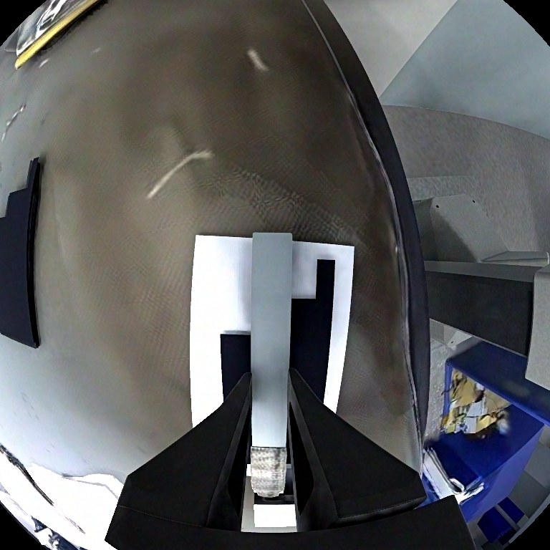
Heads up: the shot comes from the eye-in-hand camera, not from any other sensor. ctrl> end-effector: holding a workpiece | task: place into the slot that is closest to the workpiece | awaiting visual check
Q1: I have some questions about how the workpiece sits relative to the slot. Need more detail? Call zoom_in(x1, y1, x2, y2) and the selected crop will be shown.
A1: zoom_in(220, 420, 320, 520)
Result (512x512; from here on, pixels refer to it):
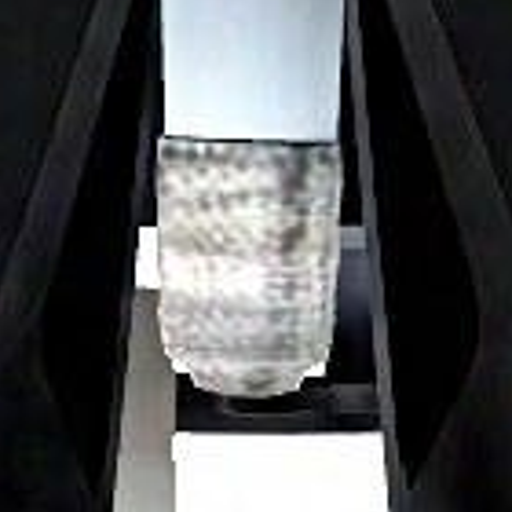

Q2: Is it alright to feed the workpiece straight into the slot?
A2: No. Swing the workpiece's tail end 4° towards the camera, pivoting on its leading end. Turn it 3° counterclockwise, as seen from its tail end. Shift the workpiece 8 mm right and 1 mm away from the camera. Then slide it straight in.
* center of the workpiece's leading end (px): [246, 390]
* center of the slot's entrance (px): [315, 399]
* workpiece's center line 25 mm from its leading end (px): [247, 259]
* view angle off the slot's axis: 34°
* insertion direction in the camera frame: [-0.03, 1.00, 0.07]
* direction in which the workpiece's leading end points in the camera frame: [-0.02, 1.00, 0.00]
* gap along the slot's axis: 3 mm
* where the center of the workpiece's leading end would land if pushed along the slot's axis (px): [245, 401]
